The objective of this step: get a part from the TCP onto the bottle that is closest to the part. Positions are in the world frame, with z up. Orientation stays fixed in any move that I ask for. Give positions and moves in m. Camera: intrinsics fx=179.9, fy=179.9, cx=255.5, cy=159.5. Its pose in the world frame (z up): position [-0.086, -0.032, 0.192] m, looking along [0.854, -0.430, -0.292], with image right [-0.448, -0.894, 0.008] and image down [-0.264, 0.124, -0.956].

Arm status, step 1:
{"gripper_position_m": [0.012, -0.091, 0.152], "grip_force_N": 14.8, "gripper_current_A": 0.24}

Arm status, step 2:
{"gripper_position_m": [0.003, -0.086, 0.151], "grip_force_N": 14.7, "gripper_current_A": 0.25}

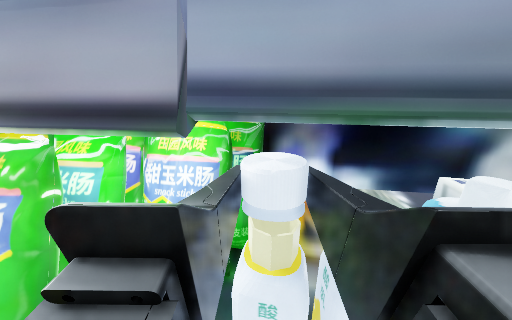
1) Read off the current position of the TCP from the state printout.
[0.003, -0.086, 0.151]
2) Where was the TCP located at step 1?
[0.012, -0.091, 0.152]
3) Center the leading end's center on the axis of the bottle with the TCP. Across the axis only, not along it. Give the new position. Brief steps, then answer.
Now at [0.003, -0.086, 0.151]
Move by [-0.001, -0.001, 0.000]
x: 0.003 - 0.001 = 0.002
y: -0.086 - 0.001 = -0.087
z: 0.151 + 0.000 = 0.151
Answer: [0.002, -0.087, 0.151]
